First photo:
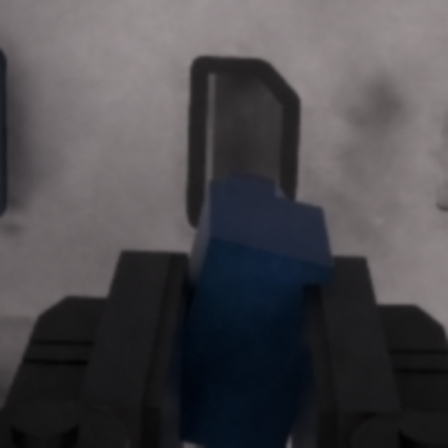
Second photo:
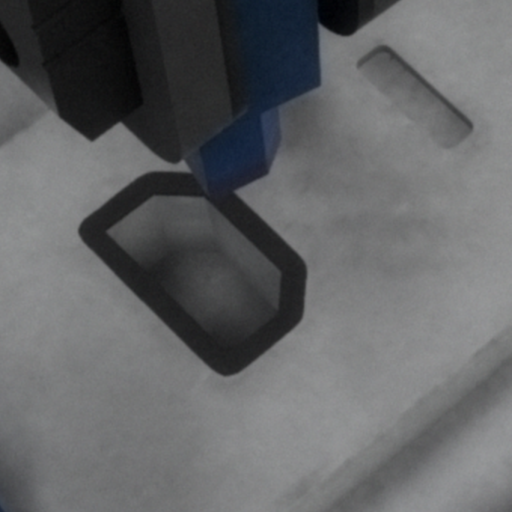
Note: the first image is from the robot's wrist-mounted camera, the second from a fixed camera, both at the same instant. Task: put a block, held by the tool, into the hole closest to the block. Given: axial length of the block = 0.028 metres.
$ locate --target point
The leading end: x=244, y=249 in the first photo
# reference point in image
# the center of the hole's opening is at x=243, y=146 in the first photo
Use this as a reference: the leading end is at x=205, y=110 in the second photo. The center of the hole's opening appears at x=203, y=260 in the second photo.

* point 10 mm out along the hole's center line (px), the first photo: x=237, y=170
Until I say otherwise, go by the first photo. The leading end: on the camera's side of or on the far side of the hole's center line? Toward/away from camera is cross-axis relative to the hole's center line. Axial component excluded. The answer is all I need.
far side
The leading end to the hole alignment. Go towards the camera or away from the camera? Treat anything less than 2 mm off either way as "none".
towards
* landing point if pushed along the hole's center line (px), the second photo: x=244, y=269
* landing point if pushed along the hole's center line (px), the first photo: x=259, y=173
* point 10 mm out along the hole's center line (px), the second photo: x=188, y=207
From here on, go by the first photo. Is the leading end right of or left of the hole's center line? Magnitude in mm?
right, 2.8 mm
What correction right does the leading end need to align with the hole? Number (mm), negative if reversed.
-2.8
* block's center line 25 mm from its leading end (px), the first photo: x=242, y=340
